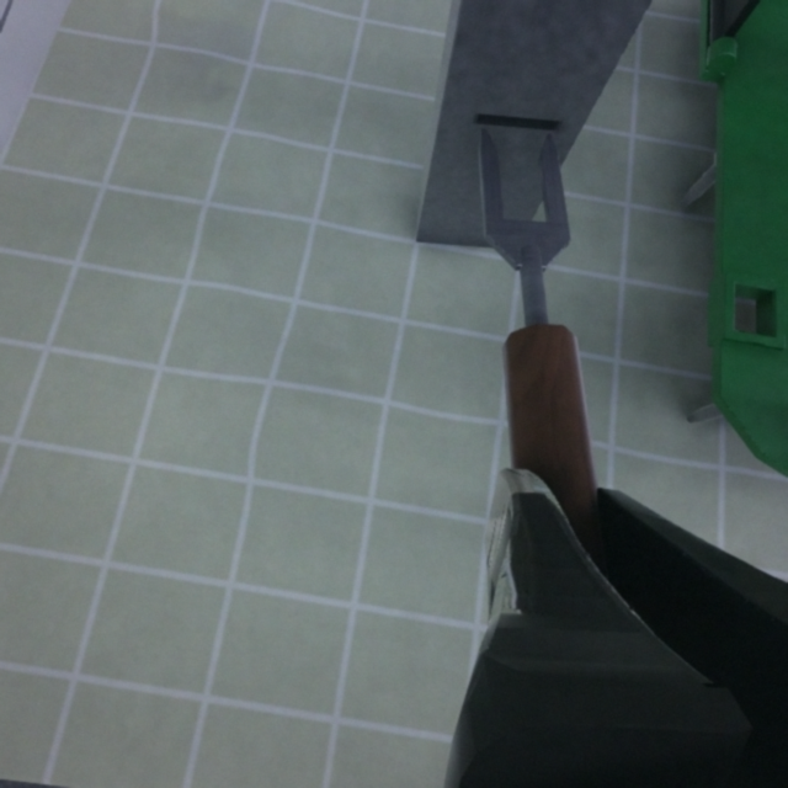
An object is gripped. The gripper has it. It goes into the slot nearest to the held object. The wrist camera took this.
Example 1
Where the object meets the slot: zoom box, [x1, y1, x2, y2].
[380, 0, 780, 400]
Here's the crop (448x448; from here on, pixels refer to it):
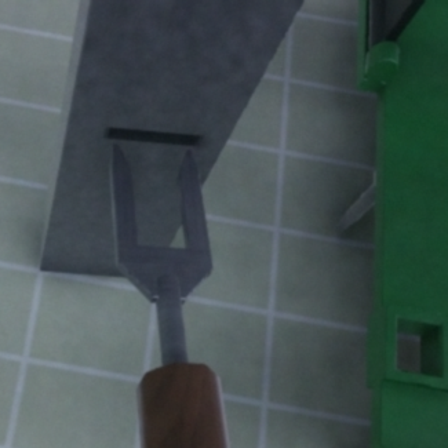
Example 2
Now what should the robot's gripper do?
Swing the object's tail end 4.3° left and 9.4° to the far side, pivoting on its leading end. Shift the object 1.8 mm to the far side. Then push it straight in.
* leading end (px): [151, 150]
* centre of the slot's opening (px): [153, 137]
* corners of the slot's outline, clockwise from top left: [109, 127], [200, 135], [195, 146], [106, 138]
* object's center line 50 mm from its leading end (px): [167, 297]
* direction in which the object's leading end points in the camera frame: [0.01, -0.91, 0.42]
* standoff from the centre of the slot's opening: 5.8 mm
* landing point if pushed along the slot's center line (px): [151, 132]
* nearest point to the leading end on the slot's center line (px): [153, 154]
